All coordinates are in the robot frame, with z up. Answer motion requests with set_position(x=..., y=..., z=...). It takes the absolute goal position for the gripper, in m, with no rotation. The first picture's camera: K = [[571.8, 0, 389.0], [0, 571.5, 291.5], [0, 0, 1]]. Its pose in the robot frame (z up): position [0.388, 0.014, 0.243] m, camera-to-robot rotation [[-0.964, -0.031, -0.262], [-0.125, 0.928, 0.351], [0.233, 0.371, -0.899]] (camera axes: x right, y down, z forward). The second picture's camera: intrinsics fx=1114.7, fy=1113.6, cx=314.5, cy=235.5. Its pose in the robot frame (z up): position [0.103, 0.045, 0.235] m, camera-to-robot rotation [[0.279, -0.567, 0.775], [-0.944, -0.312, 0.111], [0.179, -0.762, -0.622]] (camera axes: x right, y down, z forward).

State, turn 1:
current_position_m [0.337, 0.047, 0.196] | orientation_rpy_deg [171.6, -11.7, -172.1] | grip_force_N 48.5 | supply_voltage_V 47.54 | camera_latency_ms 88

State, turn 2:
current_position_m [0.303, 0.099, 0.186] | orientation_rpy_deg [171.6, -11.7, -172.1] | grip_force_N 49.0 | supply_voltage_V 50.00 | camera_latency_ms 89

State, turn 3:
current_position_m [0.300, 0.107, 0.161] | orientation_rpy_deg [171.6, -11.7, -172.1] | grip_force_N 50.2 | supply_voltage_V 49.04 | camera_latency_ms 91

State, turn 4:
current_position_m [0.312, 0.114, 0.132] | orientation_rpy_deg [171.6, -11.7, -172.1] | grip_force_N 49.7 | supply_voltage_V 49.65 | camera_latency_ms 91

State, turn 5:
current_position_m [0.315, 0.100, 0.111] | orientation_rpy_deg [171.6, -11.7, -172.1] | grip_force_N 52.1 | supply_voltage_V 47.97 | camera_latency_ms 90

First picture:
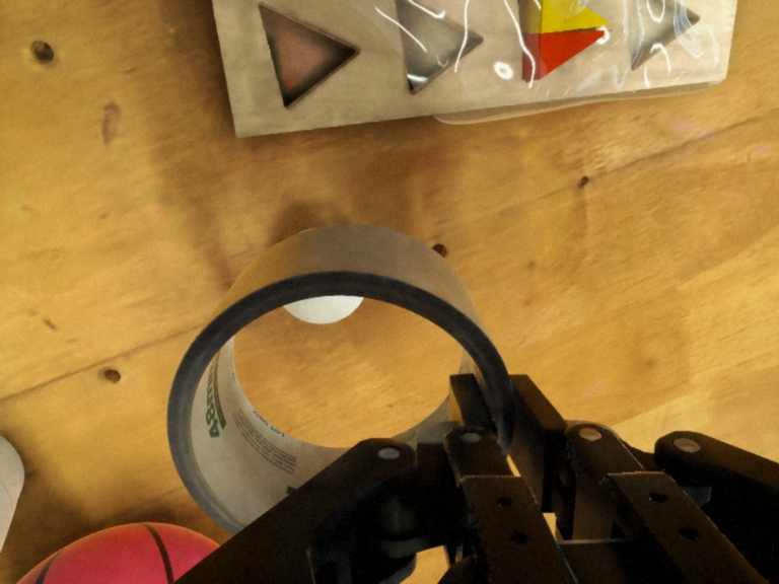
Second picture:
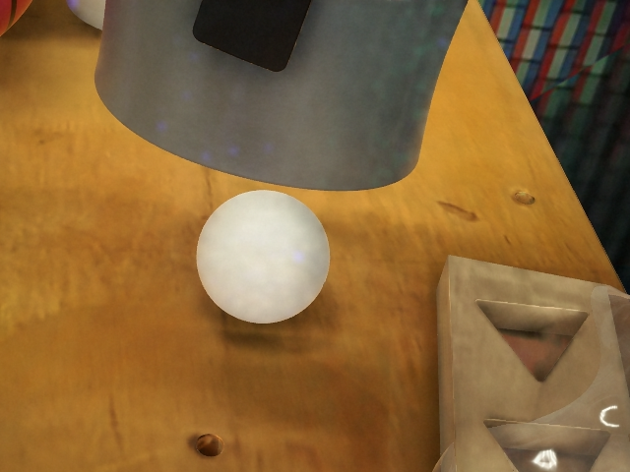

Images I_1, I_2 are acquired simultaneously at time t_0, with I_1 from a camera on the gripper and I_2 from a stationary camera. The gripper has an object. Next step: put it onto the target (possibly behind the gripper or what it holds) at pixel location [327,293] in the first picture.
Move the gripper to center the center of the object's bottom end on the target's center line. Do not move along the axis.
set_position(x=0.318, y=0.092, z=0.111)

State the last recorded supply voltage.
47.97 V

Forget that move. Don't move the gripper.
set_position(x=0.315, y=0.100, z=0.111)
